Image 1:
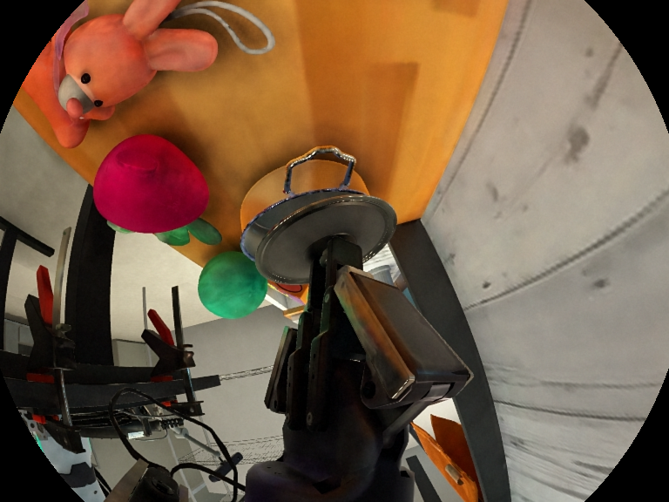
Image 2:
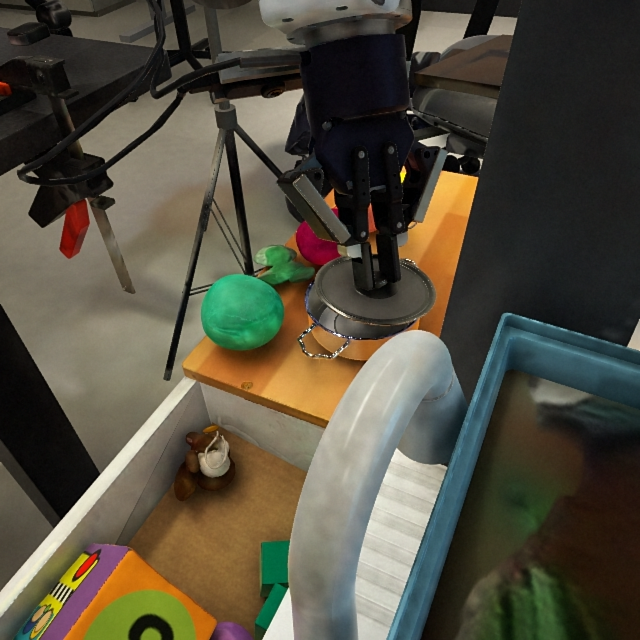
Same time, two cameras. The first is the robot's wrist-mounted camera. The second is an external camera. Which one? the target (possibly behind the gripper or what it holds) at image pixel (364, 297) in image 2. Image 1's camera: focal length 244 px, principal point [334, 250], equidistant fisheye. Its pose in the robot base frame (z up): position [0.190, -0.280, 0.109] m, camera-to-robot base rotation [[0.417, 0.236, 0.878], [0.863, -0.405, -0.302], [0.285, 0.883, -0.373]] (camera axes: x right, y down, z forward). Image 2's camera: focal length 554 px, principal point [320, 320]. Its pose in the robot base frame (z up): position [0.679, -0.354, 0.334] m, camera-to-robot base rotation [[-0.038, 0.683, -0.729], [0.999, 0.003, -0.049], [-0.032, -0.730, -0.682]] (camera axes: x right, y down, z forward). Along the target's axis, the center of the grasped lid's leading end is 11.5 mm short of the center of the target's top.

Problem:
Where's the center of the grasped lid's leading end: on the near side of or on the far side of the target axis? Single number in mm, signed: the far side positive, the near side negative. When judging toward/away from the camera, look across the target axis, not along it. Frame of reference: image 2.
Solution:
-1.4
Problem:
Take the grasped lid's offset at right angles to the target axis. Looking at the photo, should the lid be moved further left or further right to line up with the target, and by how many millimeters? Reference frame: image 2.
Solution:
Further left, 8.5 mm
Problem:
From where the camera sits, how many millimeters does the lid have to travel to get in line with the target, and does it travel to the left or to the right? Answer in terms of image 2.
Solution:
8.5 mm, to the left
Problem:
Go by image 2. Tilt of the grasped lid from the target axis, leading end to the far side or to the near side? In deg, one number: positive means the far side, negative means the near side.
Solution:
-4.7
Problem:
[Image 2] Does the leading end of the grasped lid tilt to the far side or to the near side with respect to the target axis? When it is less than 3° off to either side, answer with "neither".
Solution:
Near side
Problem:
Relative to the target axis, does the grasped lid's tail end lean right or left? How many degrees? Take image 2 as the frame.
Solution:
Right, 5.1°
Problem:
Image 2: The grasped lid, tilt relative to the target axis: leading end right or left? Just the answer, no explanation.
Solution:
Left
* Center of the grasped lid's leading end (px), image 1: [328, 246]
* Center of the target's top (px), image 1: [312, 236]
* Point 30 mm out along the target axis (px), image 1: [324, 276]
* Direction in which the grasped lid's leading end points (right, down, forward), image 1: [-0.33, -0.82, 0.46]
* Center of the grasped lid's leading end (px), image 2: [374, 288]
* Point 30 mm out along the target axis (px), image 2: [364, 268]
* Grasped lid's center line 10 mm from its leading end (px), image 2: [376, 278]
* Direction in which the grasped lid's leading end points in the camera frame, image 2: [-0.06, 0.78, 0.63]
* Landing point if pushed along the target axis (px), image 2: [374, 299]
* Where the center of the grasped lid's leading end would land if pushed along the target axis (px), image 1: [323, 231]
